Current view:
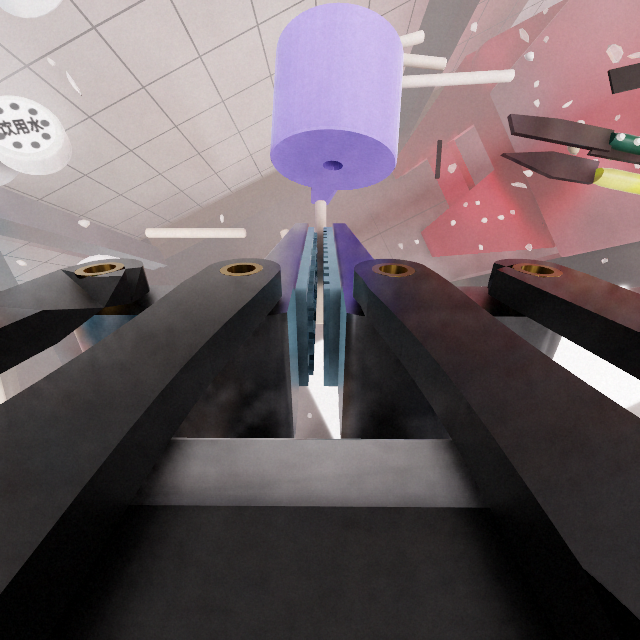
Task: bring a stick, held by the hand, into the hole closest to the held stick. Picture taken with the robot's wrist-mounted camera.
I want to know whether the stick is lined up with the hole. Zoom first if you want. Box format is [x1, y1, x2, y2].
[220, 140, 400, 320]
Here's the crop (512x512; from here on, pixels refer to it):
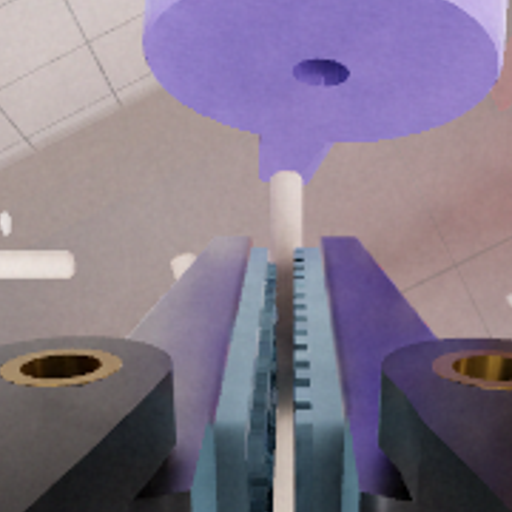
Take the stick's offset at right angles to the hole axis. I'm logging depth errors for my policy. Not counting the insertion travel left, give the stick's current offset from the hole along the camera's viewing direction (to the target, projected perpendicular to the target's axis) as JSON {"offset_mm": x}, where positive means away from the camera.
{"offset_mm": 10}
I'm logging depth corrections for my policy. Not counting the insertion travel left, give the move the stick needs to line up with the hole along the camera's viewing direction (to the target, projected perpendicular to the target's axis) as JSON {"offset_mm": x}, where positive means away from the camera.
{"offset_mm": -10}
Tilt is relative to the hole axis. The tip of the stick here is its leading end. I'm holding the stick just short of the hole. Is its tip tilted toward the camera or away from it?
Away from the camera.
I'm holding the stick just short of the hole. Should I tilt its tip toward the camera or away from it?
Toward the camera.
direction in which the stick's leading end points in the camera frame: [0.00, -1.00, 0.01]
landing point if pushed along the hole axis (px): (290,109)
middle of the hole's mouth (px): (320,73)
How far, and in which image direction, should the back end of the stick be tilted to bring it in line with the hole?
3° to the left
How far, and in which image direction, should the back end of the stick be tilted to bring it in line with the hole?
3° to the left
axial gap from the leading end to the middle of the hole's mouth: 9 mm
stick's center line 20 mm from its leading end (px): (286,326)
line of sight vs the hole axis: 65°
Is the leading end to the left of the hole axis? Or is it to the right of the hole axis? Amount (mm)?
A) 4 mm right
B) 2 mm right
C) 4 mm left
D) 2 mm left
C
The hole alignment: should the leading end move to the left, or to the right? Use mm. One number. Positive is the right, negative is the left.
4
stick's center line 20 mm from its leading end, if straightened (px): (277,326)
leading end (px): (286,175)
